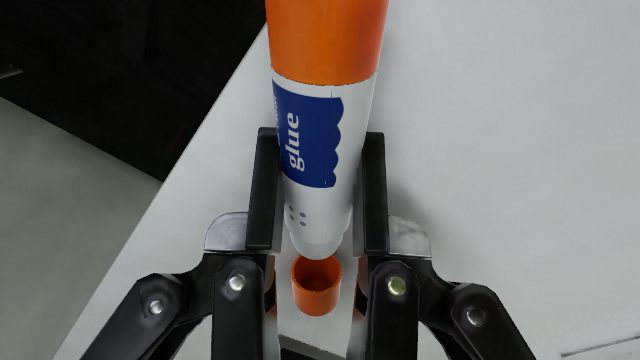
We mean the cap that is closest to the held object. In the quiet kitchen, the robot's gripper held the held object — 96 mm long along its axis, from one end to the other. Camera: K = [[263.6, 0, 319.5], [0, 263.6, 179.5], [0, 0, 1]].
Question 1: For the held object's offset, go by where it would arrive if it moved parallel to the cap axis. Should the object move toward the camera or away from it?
away

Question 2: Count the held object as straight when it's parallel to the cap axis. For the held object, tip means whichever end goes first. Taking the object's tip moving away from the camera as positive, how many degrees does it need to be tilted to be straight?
-7°

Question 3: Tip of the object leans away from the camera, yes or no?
Yes

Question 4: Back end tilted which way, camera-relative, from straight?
Toward the camera.
